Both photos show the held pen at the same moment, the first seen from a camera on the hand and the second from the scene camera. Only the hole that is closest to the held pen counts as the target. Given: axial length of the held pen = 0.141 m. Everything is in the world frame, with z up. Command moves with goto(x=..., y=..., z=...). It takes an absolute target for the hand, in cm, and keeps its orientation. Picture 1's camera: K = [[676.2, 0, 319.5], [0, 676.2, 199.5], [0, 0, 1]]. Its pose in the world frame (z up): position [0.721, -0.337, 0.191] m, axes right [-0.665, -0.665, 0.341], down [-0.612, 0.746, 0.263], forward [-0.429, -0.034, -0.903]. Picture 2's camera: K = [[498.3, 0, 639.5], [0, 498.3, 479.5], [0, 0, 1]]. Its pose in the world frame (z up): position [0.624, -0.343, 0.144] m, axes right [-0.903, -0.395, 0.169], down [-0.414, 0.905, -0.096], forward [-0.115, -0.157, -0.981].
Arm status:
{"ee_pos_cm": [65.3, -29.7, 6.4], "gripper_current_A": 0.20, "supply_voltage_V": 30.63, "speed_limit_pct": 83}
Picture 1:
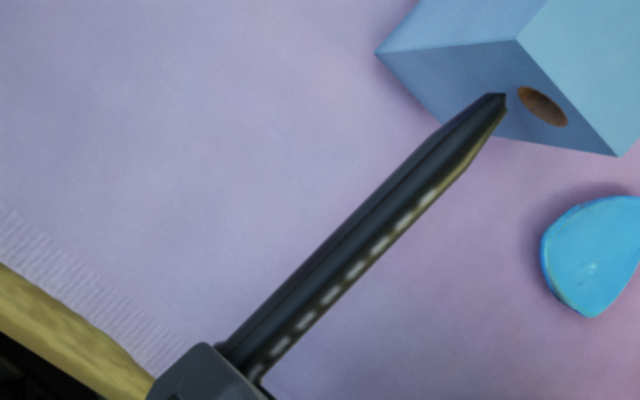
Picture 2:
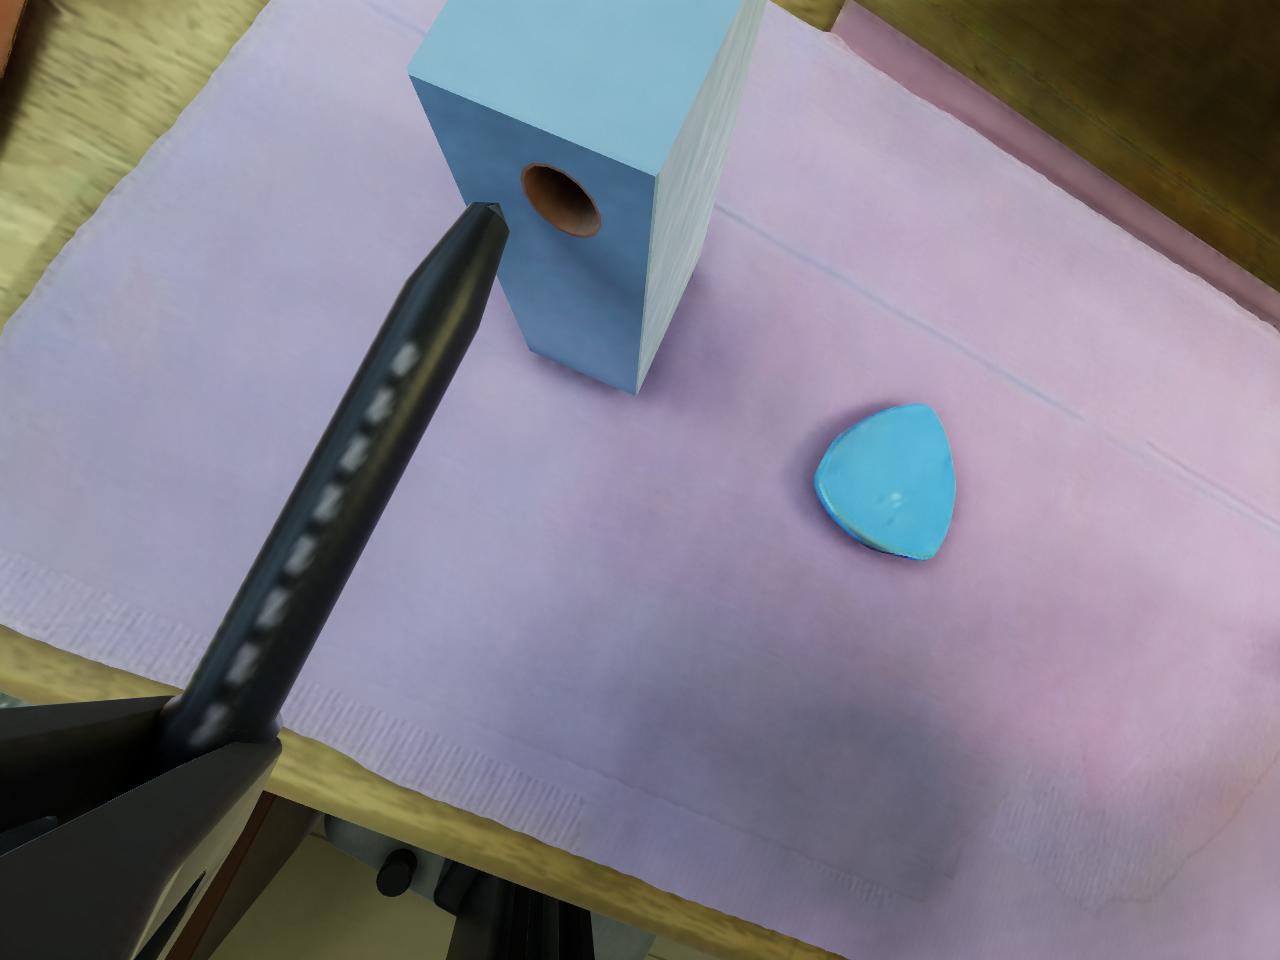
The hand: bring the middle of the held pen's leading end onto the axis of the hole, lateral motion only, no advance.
goto(x=64.5, y=-29.7, z=6.5)
